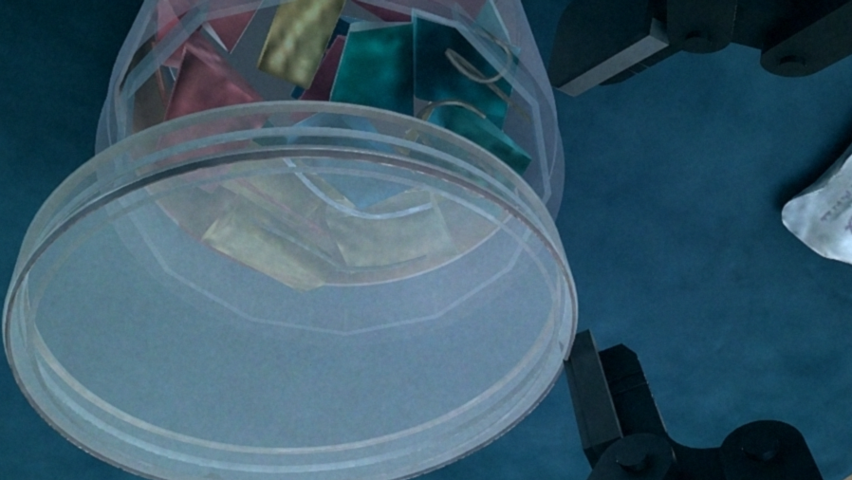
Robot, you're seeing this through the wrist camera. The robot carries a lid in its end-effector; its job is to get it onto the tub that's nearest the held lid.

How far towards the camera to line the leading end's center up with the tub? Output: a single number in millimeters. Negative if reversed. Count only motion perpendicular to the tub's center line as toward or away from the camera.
5.8
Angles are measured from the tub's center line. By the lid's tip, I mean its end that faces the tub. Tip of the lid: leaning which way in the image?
Left
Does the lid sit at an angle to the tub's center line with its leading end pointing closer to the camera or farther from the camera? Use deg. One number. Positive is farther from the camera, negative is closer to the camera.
-2.8
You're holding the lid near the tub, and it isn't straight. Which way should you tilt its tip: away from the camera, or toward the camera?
away
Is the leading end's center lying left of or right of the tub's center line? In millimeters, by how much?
Left, 4.8 mm
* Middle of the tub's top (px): (339, 194)
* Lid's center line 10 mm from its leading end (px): (310, 357)
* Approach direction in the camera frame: [-0.09, -0.70, 0.71]
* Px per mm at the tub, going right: 4.7
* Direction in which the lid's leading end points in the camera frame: [-0.15, -0.74, 0.66]
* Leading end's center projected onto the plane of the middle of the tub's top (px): (316, 213)
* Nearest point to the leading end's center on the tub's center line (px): (336, 294)
